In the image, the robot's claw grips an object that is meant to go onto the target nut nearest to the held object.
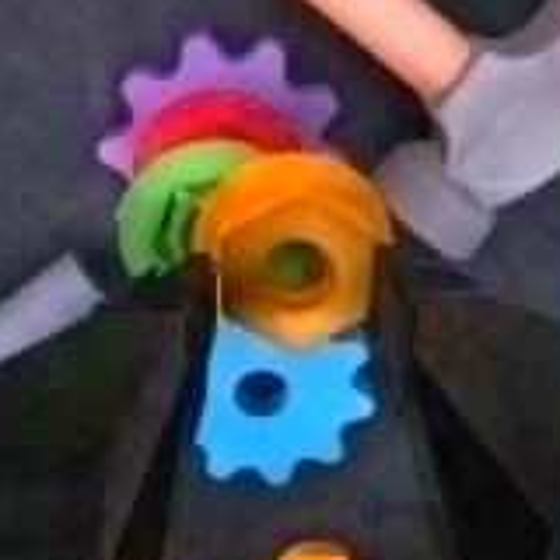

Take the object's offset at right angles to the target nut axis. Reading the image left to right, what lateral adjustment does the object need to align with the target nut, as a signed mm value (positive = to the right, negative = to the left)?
-12.9 mm
